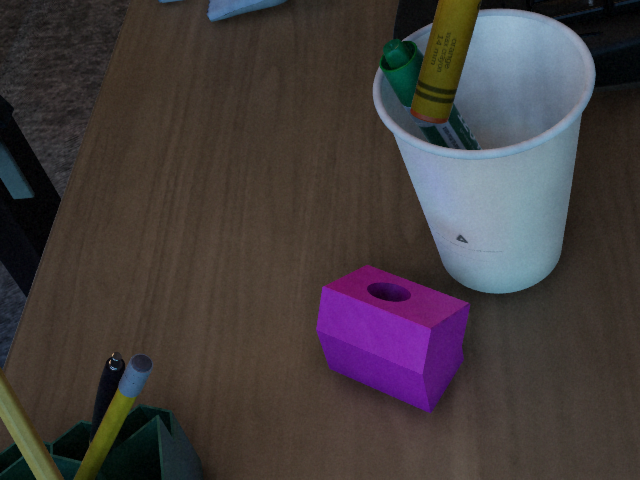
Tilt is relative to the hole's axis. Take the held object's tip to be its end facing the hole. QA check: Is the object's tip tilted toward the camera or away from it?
The tip is tilted 3.1° away from the camera.
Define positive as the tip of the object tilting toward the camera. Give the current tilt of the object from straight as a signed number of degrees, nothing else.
-3.1
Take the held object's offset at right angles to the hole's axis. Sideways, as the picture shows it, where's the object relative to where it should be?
Too far right
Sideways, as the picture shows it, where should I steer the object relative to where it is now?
Further left
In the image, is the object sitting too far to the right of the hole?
Yes
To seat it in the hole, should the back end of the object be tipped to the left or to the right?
left
